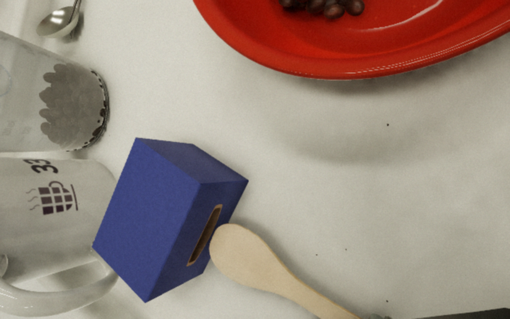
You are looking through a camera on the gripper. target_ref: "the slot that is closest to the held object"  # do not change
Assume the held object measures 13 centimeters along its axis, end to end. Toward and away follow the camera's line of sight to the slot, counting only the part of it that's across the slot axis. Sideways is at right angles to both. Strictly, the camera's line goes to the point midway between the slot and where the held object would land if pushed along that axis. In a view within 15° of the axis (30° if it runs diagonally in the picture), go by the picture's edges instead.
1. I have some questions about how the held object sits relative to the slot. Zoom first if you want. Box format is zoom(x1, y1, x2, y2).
zoom(140, 99, 360, 319)
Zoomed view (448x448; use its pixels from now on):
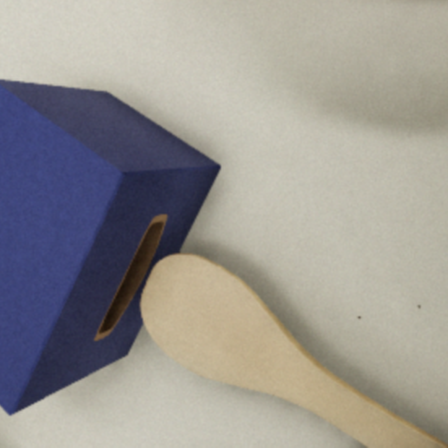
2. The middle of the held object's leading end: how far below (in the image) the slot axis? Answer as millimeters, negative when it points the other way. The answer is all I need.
-1.8
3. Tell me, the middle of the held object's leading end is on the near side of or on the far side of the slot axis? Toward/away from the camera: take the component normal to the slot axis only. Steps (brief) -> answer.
Leading end at [148, 279], slot at [134, 277]
Gap along the axis ≈ 2.0 mm
Pushed straight in, it lands at [142, 275]
Its miss has a component of 6.0 px to the far side
Scale that way ≈ 1.43 px/mm
Offset = 6.0 / 1.43 = 4.2 mm
=> far side
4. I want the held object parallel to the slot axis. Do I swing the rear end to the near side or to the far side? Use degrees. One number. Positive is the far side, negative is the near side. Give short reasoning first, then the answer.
If it were straight, the held object would be seen about 68° from end-on
It's seen about 71° from end-on
Its rear end leans 71 - 68 = 3° to the far side, so its leading end points to the near side
=> -3
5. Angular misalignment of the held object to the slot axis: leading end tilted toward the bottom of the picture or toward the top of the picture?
down
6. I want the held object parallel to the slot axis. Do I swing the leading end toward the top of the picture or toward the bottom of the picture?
up
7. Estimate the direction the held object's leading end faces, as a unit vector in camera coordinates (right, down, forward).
[-0.84, -0.43, 0.33]
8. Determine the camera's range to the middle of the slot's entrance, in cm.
17.2 cm
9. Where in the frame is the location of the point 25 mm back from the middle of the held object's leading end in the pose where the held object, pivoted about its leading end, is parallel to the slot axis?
[217, 335]
